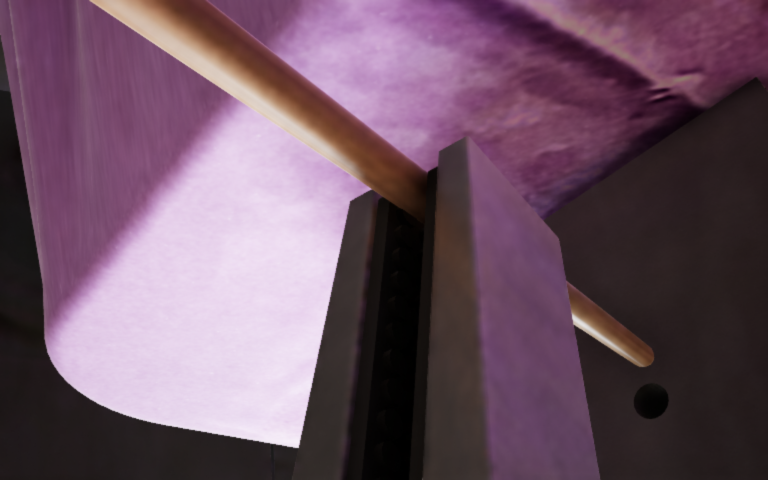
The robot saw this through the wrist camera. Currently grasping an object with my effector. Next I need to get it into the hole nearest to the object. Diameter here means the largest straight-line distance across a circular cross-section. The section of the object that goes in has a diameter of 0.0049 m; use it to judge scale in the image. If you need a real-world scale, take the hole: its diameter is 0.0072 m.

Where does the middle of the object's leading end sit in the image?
[646, 358]
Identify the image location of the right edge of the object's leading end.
[657, 356]
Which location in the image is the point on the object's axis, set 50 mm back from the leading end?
[497, 250]
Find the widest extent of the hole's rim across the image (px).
36 px
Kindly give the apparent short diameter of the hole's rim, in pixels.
34 px
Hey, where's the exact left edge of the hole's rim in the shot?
[633, 404]
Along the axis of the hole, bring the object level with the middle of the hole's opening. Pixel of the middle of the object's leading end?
[692, 391]
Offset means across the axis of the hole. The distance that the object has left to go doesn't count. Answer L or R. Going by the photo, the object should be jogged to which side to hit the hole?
L
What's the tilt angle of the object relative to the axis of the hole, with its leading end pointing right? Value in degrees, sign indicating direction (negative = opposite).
0
